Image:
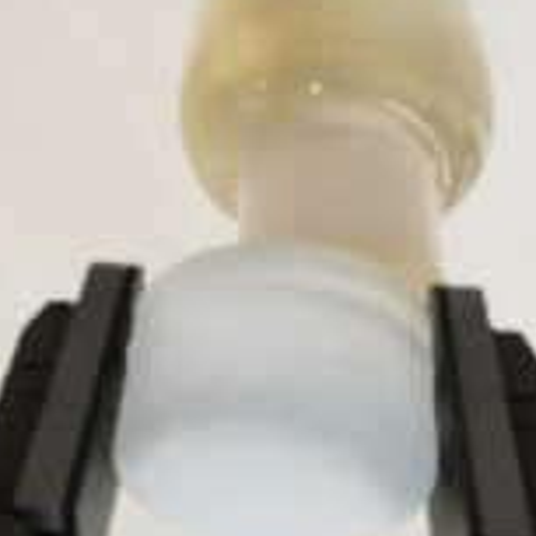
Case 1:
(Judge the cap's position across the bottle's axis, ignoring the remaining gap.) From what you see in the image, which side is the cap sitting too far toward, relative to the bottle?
The left

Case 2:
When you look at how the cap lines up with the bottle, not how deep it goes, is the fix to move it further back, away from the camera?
Yes
